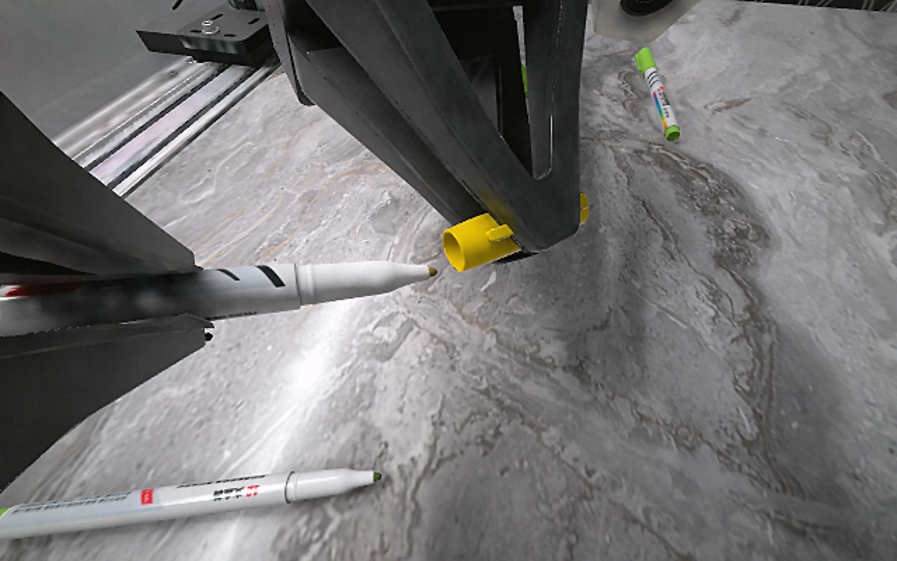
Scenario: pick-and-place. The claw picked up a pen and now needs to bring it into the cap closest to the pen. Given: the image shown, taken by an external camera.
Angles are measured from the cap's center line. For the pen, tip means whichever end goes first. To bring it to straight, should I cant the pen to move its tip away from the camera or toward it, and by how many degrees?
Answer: Tip toward the camera, 4°
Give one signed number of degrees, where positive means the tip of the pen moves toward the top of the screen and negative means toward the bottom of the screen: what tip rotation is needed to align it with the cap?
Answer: 15
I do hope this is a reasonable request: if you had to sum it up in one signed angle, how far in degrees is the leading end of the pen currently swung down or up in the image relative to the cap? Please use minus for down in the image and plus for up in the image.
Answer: -15°
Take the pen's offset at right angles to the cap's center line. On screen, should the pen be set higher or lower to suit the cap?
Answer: higher
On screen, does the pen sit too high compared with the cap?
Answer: No
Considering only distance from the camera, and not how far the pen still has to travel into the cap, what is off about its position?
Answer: It is too far from the camera
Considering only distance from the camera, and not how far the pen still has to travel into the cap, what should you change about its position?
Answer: Move it closer to the camera
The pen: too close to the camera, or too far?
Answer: Too far
